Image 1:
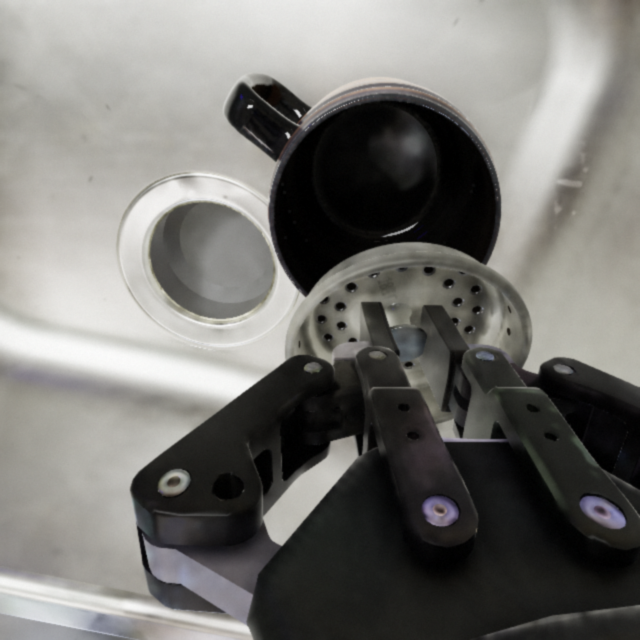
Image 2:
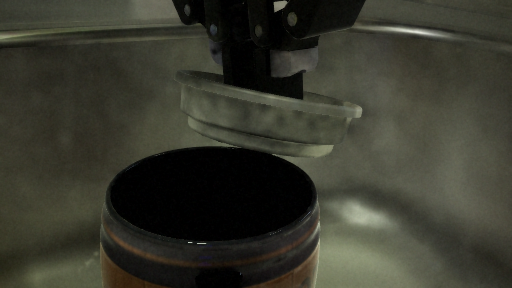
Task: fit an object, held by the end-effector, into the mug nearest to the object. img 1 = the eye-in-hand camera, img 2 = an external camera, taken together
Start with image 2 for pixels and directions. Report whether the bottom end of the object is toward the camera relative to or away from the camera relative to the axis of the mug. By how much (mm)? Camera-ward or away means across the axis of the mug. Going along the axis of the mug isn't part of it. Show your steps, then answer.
Image 2: leading end at [258, 140], mug at [213, 185]
Image 1: leading end at [398, 312], mug at [383, 224]
Let g be the gap along the axis, d the offset away from image 2's camera, and s the offset to the right in image 2
s ≈ 18.8 mm
In image 2 it looks 20.3 mm out along the axis: 0.89 g + 0.45 d - 0.02 s = 20.3
In image 1 it looks 33.3 mm out along the axis: 0.29 g + 0.77 d + 0.56 s = 33.3
Solving: g = 10.2 mm, d = 25.7 mm
So: 25.7 mm away
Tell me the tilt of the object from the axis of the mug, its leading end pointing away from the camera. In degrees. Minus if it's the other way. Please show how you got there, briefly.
If it were straight, the object would be seen about 68° from end-on
It's seen about 81° from end-on
Its back end leans 81 - 68 = 13° away from the camera, so its leading end points toward the camera
So: -13
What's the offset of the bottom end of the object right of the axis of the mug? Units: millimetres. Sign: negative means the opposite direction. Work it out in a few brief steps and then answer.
Leading end at [258, 140], mug at [213, 185]
Gap along the axis ≈ 10.2 mm
Pushed straight in, it lands at [257, 161]
Its miss has a component of 43.8 px right
Scale that way ≈ 2.33 px/mm
Offset = 43.8 / 2.33 = 18.8 mm
So: 18.8
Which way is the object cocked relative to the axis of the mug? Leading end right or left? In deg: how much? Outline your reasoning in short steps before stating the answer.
Leading end at [258, 140]
20 mm back along its center line: [267, 96]
If it were straight, that would be at [261, 97]
The difference has a component of 7.3 px right
At about 2.3 px/mm, that's 7.3 / 2.3 = 3.2 mm
Its back end leans asin(3.2 / 20) = 9° that way, so its leading end points left
So: 9° left
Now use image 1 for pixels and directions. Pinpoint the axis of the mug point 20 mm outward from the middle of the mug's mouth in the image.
[386, 241]
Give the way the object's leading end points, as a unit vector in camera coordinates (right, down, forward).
[0.01, -0.68, 0.73]
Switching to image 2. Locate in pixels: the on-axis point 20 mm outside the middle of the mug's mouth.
[213, 140]
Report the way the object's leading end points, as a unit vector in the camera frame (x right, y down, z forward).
[-0.20, 0.97, 0.16]
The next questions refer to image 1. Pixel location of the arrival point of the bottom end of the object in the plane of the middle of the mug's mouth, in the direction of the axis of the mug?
[396, 301]
